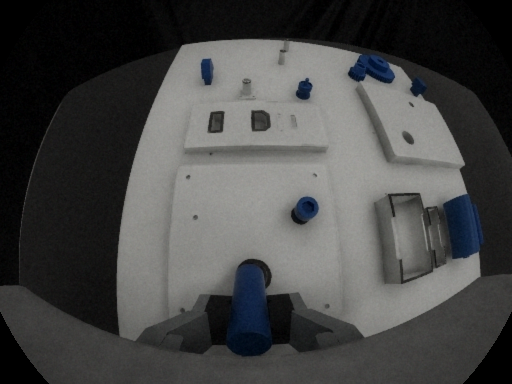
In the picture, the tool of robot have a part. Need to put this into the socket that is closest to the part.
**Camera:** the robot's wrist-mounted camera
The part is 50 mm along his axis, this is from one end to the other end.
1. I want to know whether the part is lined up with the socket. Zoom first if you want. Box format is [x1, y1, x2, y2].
[170, 150, 380, 360]
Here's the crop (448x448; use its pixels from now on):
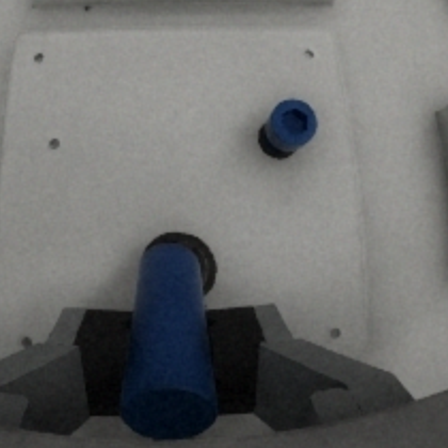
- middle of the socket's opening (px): [178, 270]
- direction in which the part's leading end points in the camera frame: [-0.03, -0.12, 0.99]
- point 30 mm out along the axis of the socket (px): [179, 278]
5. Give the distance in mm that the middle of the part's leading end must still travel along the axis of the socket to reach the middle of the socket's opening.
Hard to tell when looking along the axis: roughly 6 to 19 mm. A side view would help.
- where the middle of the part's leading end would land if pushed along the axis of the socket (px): [169, 266]
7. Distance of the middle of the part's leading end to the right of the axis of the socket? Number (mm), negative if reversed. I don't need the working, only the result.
-2.5
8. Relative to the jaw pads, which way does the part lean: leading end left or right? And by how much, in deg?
0°
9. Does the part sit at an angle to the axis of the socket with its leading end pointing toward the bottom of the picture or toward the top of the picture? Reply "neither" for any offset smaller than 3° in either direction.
up
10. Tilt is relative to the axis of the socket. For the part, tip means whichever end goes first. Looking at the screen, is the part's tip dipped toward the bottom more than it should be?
No
